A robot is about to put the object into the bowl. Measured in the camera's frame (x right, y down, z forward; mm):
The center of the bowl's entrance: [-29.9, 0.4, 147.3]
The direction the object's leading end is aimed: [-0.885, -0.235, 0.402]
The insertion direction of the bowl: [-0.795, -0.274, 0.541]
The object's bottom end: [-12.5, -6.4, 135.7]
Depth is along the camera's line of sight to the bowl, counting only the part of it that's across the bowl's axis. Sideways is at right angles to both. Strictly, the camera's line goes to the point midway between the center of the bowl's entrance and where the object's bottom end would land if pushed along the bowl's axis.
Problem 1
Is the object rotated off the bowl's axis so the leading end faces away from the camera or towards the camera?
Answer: Towards
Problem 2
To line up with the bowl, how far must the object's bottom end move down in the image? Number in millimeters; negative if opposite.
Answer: 12.0
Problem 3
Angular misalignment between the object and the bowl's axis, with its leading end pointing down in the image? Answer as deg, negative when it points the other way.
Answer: 4
